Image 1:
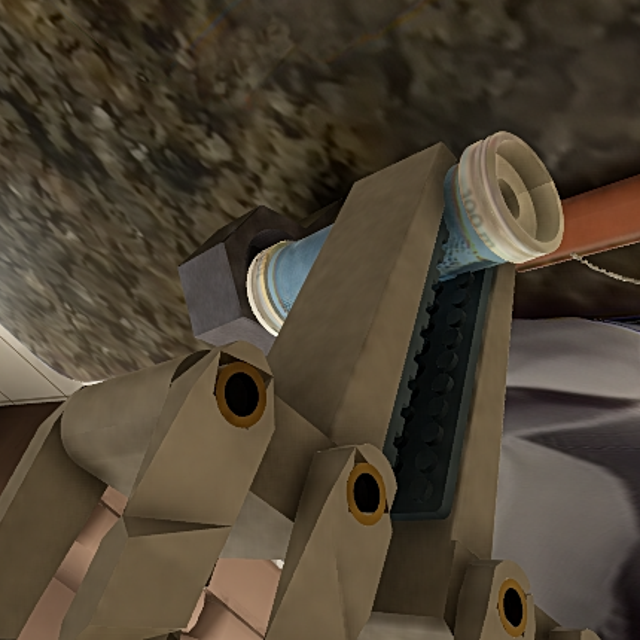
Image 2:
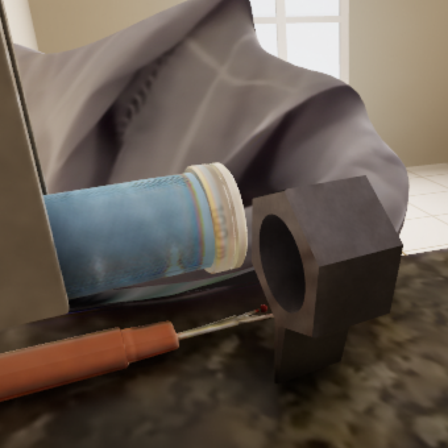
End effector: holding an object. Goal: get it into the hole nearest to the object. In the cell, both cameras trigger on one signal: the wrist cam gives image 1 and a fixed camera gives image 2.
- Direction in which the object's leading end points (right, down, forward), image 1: [-0.64, 0.34, 0.68]
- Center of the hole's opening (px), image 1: [281, 272]
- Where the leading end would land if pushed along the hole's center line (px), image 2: [283, 204]

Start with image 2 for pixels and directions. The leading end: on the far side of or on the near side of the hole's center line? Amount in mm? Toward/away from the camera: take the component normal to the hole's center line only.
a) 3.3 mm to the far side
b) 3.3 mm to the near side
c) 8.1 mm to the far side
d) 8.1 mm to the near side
d

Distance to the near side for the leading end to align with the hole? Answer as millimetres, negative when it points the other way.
-8.1
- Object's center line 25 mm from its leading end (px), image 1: [365, 259]
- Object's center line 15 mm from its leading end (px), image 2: [149, 230]

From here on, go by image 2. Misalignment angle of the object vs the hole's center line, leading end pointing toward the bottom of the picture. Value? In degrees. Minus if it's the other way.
0
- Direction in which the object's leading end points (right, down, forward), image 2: [0.88, -0.21, 0.43]
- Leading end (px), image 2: [228, 215]
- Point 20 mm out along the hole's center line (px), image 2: [191, 286]
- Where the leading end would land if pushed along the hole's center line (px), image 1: [250, 307]

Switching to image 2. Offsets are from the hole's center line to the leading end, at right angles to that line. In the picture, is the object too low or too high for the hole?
It's too high in the picture.
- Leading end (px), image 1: [282, 293]
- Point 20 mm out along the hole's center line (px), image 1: [338, 246]
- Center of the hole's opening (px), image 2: [280, 263]

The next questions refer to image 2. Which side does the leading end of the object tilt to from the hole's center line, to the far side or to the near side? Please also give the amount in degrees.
1° to the near side
